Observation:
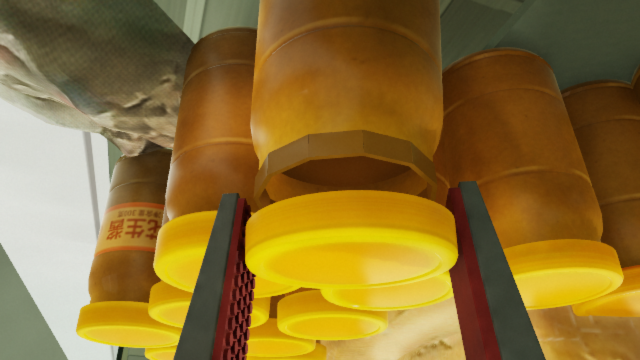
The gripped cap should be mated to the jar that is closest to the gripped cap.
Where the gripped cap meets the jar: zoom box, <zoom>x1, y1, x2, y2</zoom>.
<zoom>190, 10, 540, 360</zoom>
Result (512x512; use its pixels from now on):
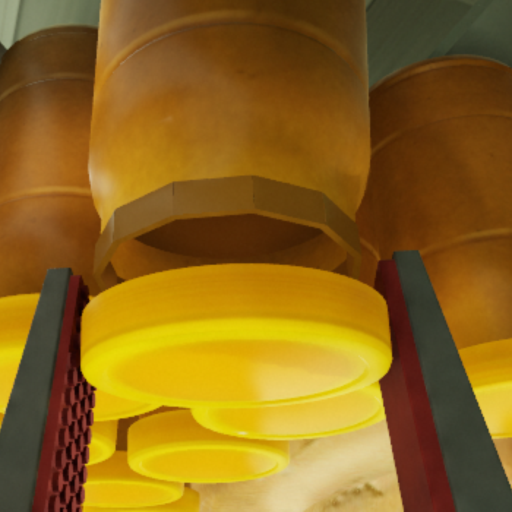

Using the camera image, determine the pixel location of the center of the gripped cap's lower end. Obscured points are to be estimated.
(233, 323)

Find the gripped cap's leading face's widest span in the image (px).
305 px

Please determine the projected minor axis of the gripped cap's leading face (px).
99 px

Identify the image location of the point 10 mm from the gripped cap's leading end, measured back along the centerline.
(234, 373)

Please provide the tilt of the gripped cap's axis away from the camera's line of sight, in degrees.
71.5 degrees

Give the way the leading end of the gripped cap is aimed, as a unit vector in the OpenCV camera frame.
[-0.01, -0.91, 0.42]

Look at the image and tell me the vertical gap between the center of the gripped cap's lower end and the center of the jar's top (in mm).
7 mm

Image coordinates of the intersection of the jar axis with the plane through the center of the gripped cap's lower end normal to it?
(228, 314)

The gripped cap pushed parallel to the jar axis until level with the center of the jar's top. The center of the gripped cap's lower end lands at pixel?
(231, 292)

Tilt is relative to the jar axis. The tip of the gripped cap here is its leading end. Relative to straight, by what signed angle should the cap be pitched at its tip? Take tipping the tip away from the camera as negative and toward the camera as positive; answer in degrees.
-5.8°

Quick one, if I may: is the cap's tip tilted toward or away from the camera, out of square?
Toward

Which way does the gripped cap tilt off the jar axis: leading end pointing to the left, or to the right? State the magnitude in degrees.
0.0 degrees

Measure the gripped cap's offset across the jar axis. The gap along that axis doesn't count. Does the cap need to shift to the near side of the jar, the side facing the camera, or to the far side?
near

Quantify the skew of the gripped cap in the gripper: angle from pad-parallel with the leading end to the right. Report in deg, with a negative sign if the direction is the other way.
0.2

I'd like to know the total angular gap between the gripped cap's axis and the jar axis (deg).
5.8 degrees
